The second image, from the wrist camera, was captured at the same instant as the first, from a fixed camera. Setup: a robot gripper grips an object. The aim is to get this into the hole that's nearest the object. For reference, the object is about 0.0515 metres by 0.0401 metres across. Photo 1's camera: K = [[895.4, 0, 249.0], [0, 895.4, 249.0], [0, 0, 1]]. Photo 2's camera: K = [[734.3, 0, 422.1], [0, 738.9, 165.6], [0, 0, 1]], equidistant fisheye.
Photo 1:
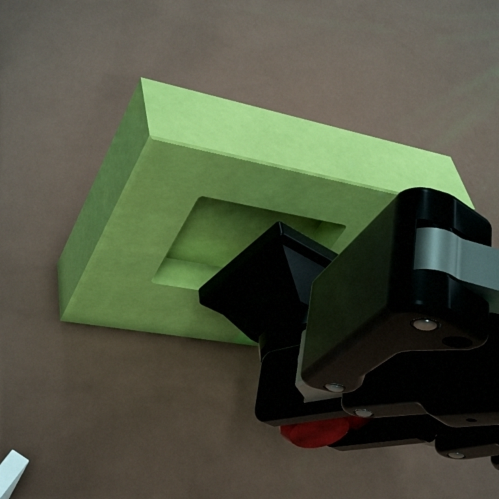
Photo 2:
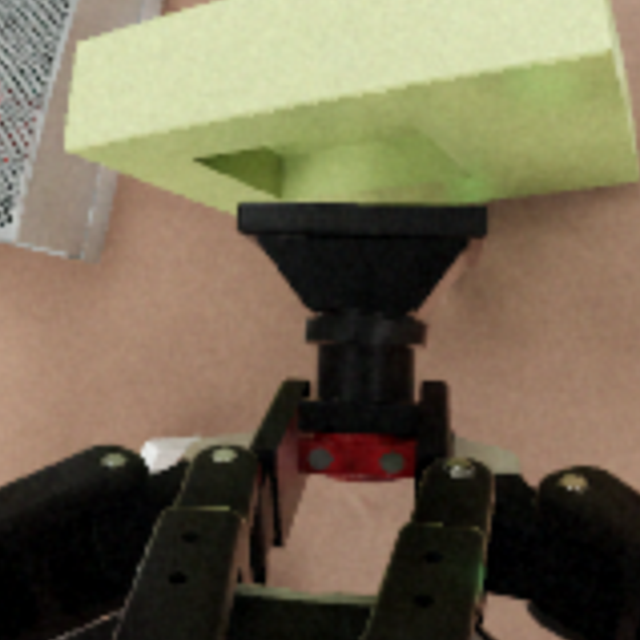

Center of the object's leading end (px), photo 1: (292, 283)
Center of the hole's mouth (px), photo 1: (248, 254)
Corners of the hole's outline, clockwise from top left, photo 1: (199, 195), (347, 225), (289, 304), (150, 282)
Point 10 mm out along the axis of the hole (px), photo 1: (253, 276)
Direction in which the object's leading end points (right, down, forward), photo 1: [-0.14, -0.72, 0.68]
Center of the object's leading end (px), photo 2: (369, 222)
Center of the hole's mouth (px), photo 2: (336, 168)
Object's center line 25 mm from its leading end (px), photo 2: (366, 333)
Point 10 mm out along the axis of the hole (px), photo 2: (337, 208)
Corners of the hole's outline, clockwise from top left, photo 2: (189, 159), (413, 122), (472, 176), (282, 200)
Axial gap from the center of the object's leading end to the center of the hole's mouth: 1.58 cm
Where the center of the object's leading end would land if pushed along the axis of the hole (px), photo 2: (368, 156)
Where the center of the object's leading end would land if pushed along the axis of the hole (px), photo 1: (282, 248)
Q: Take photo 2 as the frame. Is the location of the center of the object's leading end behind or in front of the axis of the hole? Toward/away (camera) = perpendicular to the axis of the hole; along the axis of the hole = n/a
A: In front
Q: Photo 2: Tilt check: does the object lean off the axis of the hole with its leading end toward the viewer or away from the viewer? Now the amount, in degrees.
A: 0 degrees
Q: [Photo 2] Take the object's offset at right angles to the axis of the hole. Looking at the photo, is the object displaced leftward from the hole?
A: No
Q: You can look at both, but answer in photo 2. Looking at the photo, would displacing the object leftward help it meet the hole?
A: Yes
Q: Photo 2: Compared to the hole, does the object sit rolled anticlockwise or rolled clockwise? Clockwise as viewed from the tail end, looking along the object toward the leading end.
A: Clockwise
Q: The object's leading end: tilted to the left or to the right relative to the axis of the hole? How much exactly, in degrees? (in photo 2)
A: Right, 3 degrees
